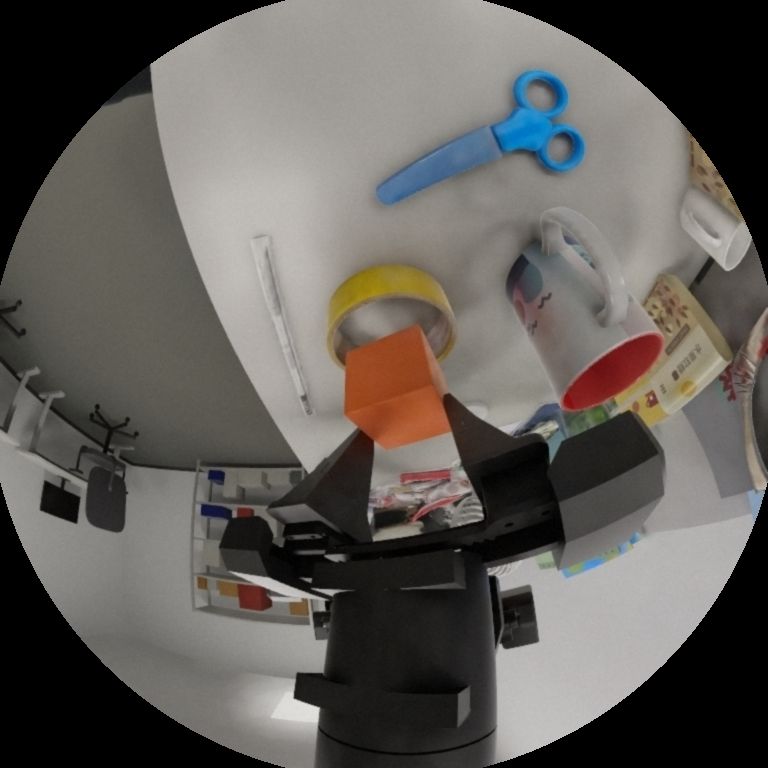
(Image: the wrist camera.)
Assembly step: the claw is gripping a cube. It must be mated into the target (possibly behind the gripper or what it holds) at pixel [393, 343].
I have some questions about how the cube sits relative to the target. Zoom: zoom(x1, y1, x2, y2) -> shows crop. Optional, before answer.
zoom(280, 240, 530, 490)
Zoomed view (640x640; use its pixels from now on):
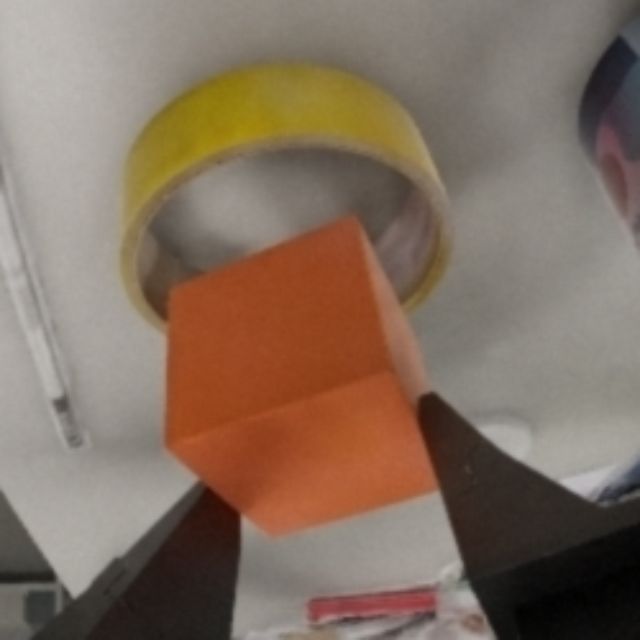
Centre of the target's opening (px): [290, 265]
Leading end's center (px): [300, 315]
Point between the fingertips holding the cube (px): [330, 441]
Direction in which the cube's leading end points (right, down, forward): [-0.07, -0.77, 0.63]
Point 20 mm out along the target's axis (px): [301, 325]
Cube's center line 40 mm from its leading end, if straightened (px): [323, 450]
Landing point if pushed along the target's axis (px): [295, 287]

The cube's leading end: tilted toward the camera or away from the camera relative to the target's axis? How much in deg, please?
Away, 5.8°

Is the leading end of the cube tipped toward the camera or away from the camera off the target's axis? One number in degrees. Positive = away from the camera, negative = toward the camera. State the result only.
5.8

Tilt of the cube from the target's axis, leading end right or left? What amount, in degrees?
Right, 1.4°

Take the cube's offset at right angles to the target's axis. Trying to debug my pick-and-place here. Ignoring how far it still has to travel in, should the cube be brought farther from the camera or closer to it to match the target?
Closer

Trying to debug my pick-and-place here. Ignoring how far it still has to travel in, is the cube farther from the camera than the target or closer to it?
Farther

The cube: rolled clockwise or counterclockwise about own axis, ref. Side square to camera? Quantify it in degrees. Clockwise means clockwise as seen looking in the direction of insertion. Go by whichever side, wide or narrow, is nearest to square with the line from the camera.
Counterclockwise, 18.1°
